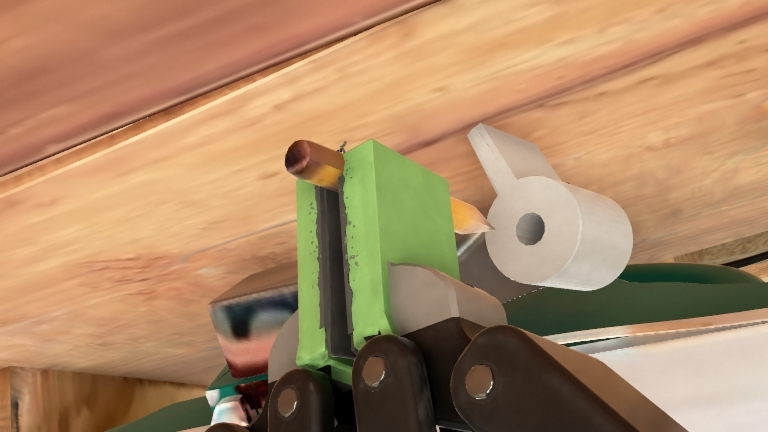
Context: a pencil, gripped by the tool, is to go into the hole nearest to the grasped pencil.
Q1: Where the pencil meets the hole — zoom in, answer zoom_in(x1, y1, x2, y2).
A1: zoom_in(400, 150, 560, 310)
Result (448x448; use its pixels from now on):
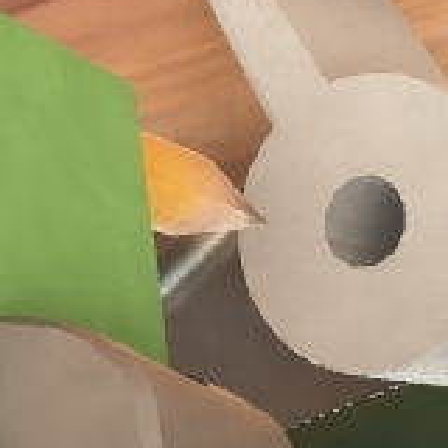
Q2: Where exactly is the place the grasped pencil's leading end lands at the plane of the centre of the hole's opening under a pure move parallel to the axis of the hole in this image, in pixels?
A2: [352, 241]
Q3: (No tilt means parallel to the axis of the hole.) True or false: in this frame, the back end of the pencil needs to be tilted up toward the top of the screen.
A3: False
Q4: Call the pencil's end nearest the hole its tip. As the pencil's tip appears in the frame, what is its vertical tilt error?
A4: Tip tilted down
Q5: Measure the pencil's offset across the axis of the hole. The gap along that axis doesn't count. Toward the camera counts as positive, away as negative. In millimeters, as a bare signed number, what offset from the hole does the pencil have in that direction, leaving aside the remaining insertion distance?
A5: -0.7
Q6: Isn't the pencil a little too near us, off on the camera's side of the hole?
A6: No
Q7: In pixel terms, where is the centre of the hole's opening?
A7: [364, 221]
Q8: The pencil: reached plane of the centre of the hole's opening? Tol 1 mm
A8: no
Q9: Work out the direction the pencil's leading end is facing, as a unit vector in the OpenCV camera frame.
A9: [0.63, 0.21, 0.75]
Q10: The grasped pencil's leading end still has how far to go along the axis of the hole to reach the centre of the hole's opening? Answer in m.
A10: 0.0143 m
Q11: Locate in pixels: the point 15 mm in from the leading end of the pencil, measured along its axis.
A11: [172, 188]
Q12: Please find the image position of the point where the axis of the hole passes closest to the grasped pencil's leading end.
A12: [279, 202]
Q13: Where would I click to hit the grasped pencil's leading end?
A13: [267, 223]
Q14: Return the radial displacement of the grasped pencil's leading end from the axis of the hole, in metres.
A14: 0.0022 m
